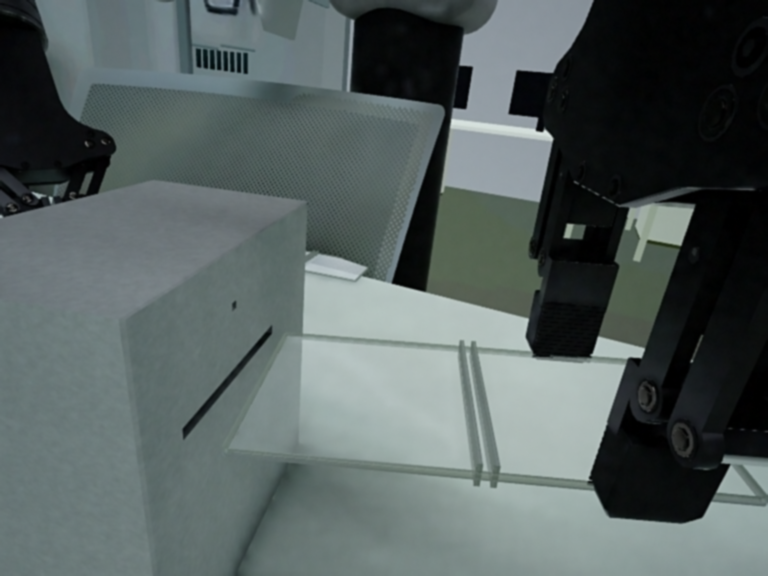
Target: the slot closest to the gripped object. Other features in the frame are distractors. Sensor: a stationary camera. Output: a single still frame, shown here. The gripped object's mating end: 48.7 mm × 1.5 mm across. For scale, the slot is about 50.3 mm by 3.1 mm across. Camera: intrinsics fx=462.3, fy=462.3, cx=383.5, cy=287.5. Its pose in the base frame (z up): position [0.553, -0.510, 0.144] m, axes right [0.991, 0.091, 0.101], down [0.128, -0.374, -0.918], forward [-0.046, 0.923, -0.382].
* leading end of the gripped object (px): [258, 382]
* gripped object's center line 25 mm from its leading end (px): [356, 390]
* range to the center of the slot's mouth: 12.9 cm
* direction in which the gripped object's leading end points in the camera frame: [-1.00, -0.07, 0.05]
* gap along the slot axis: 8 mm
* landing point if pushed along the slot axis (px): [229, 377]
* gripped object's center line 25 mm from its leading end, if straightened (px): [354, 400]
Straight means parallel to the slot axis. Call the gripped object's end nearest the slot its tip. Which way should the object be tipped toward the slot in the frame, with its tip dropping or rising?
rising
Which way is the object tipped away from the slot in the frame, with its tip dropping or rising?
dropping
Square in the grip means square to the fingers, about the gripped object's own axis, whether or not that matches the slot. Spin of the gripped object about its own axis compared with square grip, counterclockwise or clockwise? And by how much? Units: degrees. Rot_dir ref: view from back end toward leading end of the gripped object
1 degree counterclockwise
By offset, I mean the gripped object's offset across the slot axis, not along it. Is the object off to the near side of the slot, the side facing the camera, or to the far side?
near
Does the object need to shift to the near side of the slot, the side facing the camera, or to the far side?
far
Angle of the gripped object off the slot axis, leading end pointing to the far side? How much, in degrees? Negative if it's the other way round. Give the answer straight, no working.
-2
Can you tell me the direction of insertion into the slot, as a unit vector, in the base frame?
[-1.00, 0.07, 0.00]
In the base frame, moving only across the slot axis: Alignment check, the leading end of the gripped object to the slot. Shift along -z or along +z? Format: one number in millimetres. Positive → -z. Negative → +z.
1
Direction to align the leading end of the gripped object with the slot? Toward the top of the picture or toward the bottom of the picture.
up
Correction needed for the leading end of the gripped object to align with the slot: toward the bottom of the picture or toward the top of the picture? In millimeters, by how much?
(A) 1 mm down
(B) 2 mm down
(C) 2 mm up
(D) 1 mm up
C
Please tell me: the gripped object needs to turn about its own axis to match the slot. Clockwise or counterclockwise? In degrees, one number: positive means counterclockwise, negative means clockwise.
-2
